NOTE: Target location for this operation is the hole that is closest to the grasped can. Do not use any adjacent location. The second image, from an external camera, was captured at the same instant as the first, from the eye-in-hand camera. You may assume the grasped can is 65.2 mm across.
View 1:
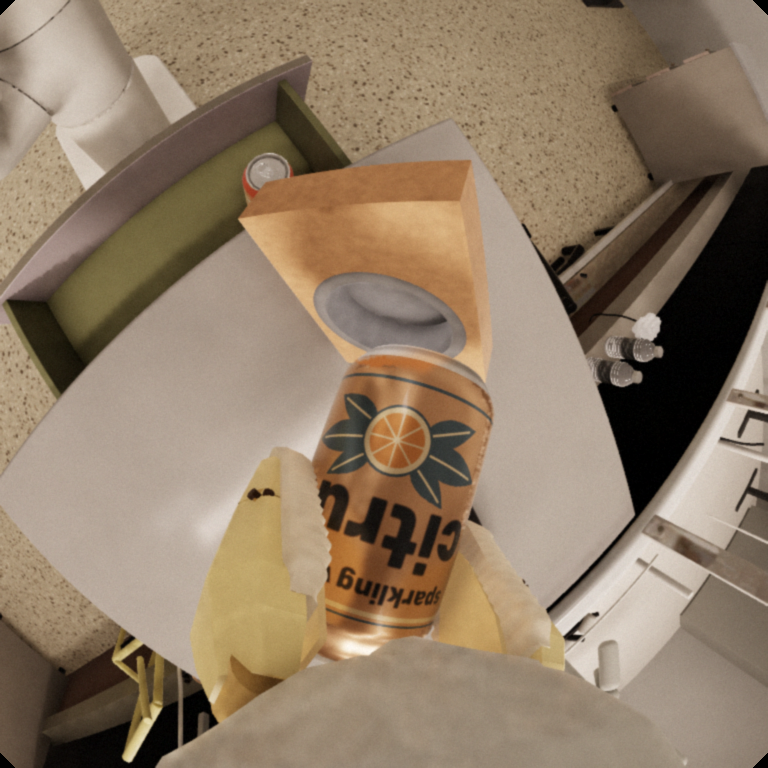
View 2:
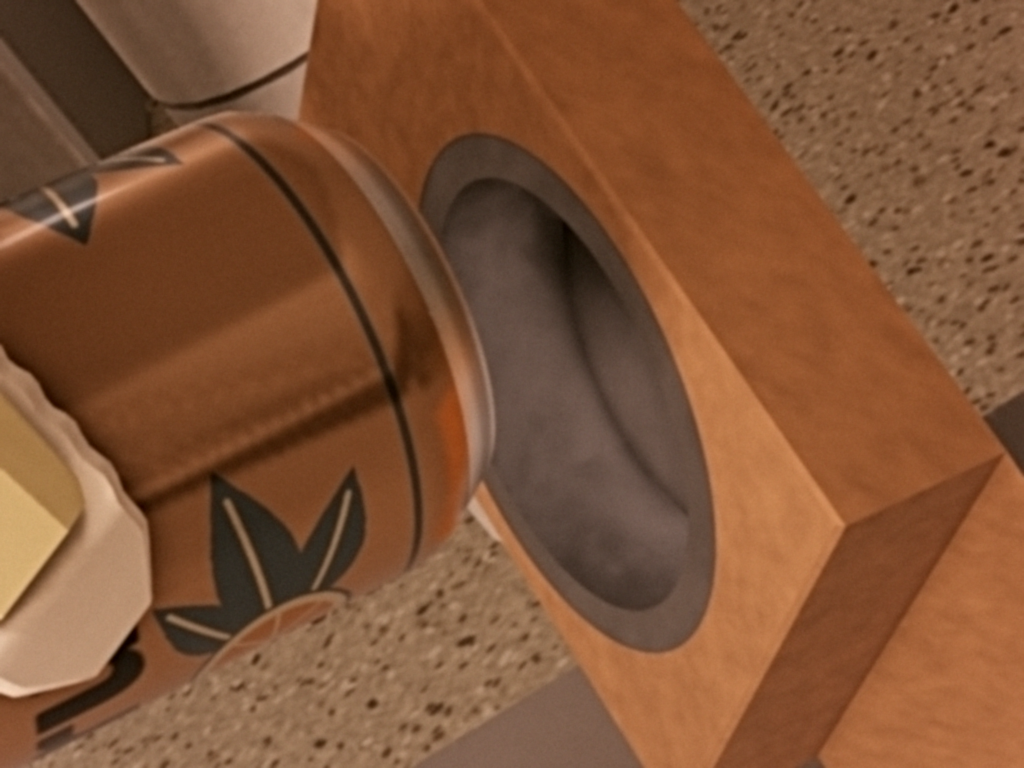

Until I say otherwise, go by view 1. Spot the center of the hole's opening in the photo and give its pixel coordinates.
[387, 324]
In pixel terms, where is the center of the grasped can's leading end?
[425, 374]
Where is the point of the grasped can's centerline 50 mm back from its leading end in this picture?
[390, 488]
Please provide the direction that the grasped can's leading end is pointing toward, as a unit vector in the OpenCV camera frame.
[0.30, -0.91, 0.30]
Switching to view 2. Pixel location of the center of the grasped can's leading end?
[389, 308]
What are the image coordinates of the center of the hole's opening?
[556, 396]
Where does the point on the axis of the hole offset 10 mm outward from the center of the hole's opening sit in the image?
[498, 421]
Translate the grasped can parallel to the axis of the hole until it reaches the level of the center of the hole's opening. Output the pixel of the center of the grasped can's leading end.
[564, 239]
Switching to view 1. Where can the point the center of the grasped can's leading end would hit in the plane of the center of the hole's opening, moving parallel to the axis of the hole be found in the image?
[440, 321]
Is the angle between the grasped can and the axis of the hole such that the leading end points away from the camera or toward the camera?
Toward
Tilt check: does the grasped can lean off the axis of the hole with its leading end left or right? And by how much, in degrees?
0 degrees
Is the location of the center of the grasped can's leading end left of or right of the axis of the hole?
Right
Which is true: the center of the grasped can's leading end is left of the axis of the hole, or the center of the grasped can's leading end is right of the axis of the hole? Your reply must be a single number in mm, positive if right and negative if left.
23.6
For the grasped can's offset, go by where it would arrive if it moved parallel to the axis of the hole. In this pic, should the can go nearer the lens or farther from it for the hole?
Farther
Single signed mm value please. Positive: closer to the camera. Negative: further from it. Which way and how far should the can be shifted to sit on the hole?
-18.6
